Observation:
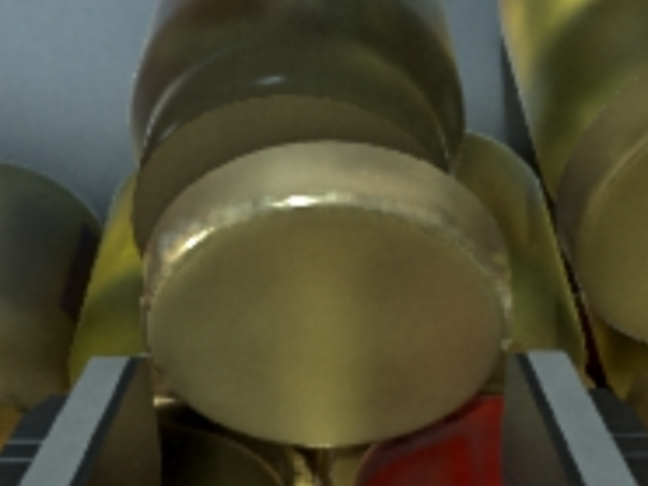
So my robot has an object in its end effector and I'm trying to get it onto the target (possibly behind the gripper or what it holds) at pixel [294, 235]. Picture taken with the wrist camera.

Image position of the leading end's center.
(326, 288)
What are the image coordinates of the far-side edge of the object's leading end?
(322, 400)
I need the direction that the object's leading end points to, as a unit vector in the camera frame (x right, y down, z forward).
[-0.01, -0.72, 0.70]
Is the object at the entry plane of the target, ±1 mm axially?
yes
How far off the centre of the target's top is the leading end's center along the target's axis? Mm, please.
0.4 mm
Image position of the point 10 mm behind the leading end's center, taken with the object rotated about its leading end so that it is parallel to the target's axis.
(326, 341)
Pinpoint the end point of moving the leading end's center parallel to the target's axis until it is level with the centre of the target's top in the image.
(326, 286)
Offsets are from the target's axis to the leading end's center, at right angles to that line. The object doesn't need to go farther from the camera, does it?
No, it doesn't.
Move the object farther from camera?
No
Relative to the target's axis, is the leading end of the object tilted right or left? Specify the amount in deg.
0 deg
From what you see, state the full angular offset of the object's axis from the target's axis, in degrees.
0
